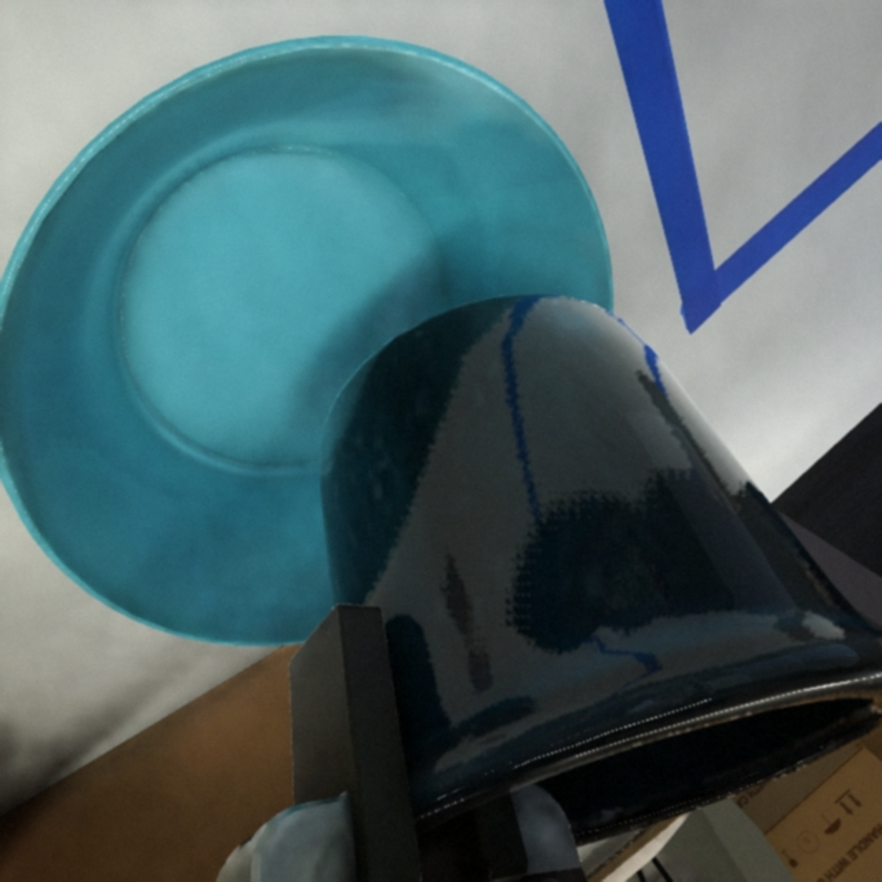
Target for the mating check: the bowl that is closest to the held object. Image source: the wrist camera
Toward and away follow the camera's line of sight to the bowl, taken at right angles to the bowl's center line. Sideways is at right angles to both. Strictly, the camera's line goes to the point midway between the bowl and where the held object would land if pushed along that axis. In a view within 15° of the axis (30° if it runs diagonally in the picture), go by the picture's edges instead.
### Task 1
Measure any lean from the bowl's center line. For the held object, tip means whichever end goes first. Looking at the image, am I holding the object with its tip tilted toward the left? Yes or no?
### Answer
No
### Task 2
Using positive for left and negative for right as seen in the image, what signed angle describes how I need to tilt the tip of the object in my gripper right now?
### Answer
19.4°
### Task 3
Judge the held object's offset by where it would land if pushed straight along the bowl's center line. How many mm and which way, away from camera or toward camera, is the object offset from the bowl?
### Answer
20.3 mm away from the camera.
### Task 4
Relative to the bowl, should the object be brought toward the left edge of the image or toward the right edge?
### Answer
It should be brought toward the left edge.
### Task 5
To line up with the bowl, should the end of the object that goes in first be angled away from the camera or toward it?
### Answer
away
